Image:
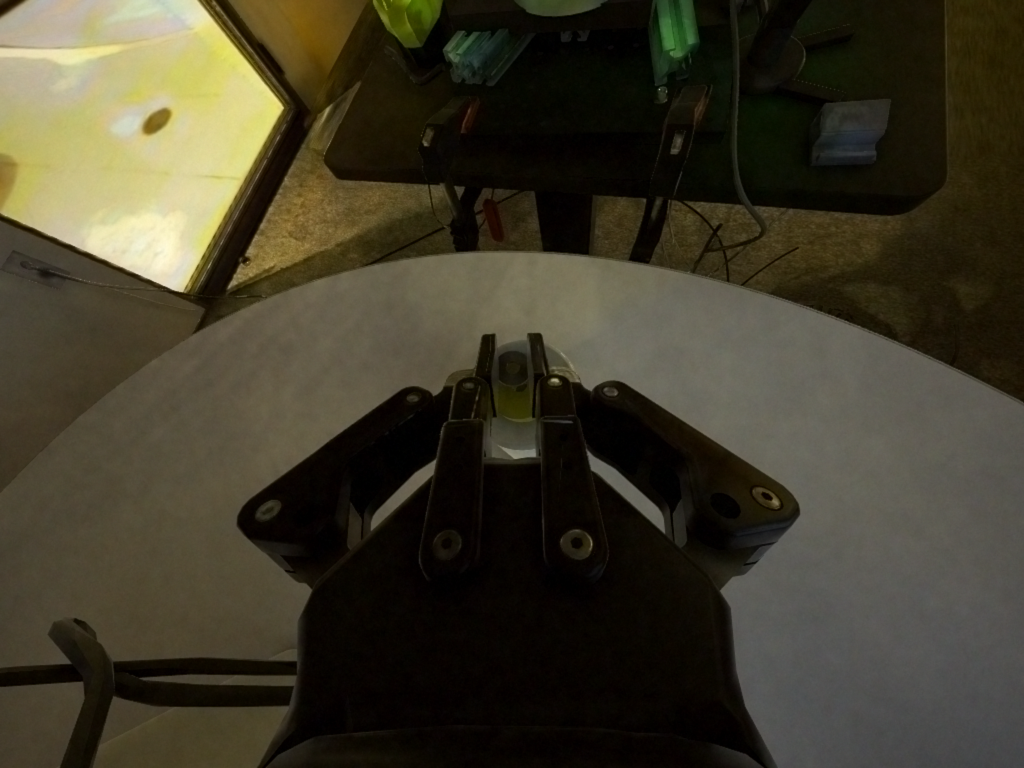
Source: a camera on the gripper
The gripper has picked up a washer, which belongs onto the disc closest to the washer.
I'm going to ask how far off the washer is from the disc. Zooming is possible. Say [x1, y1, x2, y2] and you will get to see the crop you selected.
[430, 280, 610, 460]
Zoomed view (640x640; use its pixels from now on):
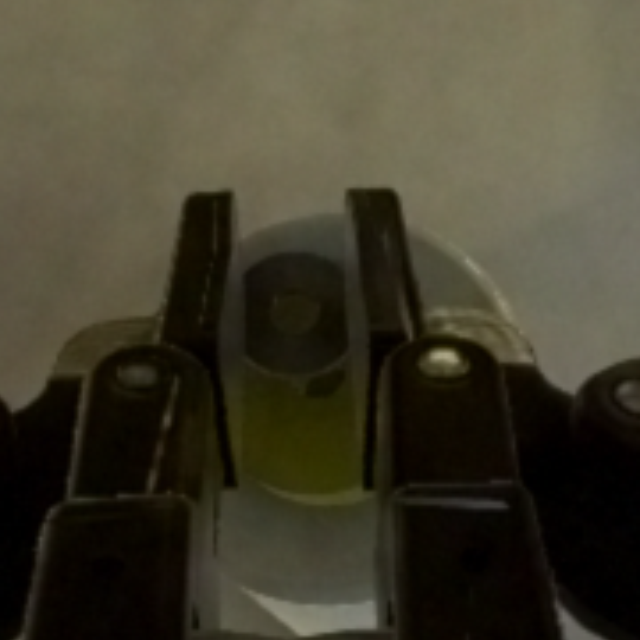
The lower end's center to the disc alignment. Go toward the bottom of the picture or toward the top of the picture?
Down
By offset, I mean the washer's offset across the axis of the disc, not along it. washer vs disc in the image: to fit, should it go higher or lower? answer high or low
low
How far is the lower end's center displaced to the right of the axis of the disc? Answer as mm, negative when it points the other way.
-2.0
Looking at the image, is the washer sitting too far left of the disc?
Yes
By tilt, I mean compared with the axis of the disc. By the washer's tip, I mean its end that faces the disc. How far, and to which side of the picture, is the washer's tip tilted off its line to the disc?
10° to the left
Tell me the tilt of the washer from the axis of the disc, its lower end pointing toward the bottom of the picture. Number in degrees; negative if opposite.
+5
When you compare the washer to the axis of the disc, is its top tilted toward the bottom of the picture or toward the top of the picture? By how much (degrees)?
Up, 5°
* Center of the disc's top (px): [317, 372]
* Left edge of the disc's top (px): [198, 378]
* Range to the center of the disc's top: 16.1 cm
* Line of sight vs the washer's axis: 23°
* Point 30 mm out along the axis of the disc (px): [273, 308]
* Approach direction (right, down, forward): [0.20, 0.26, 0.94]
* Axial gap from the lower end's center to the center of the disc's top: 7.2 mm
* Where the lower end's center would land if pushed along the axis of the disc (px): [304, 332]
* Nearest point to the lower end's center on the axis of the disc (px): [308, 359]
